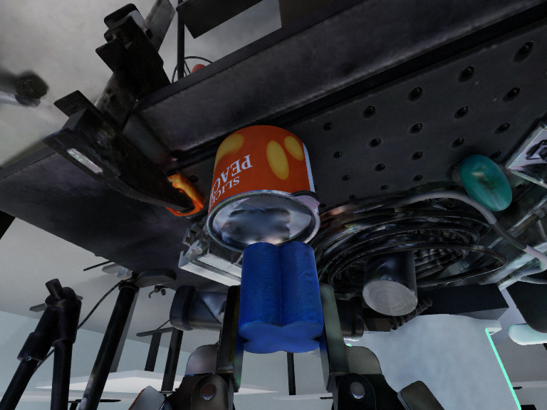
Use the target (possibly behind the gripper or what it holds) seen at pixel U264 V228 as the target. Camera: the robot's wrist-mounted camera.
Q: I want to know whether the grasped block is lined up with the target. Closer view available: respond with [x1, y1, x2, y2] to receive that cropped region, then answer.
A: [180, 130, 440, 390]
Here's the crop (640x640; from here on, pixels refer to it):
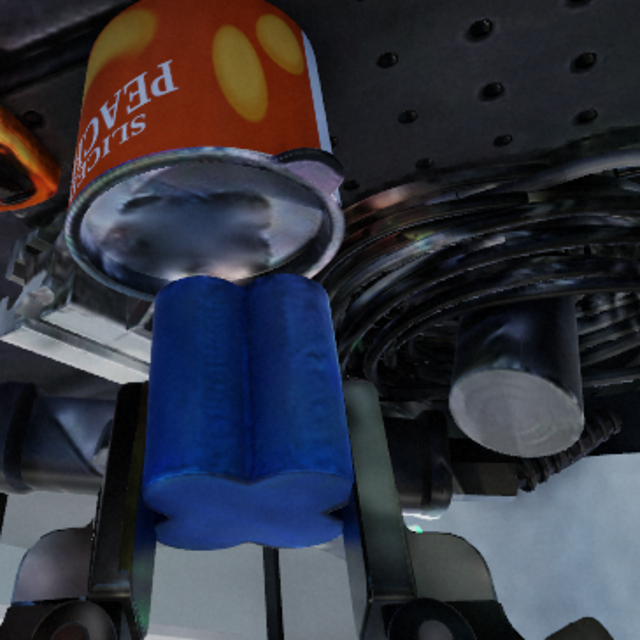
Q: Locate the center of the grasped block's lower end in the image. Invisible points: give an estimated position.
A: (241, 325)
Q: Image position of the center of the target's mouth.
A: (206, 241)
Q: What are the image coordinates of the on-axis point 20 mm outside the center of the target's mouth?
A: (206, 319)
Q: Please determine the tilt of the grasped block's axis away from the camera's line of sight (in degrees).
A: 56
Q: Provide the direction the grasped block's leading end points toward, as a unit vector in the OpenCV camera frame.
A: [-0.02, -0.69, 0.72]
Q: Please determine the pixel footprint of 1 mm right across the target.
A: 4.3
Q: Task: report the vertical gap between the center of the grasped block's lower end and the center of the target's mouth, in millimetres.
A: 19
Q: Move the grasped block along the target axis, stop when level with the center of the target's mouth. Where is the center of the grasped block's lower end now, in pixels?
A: (238, 251)
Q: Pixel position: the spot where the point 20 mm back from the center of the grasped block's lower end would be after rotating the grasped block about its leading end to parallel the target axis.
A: (244, 416)
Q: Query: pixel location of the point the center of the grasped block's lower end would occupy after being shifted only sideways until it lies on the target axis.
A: (206, 316)
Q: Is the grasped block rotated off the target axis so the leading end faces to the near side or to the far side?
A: Far side
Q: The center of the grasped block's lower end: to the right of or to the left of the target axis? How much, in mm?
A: 7 mm right
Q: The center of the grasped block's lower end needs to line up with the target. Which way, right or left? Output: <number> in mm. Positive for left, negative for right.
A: 7
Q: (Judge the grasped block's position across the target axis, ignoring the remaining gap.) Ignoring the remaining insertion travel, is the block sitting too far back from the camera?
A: Yes.
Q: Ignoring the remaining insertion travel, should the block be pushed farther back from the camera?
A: No.
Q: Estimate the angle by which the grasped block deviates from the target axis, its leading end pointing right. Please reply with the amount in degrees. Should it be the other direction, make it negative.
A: 0
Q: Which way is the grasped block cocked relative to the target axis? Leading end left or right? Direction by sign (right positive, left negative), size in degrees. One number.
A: 0
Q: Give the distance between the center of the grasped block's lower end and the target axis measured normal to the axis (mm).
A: 9
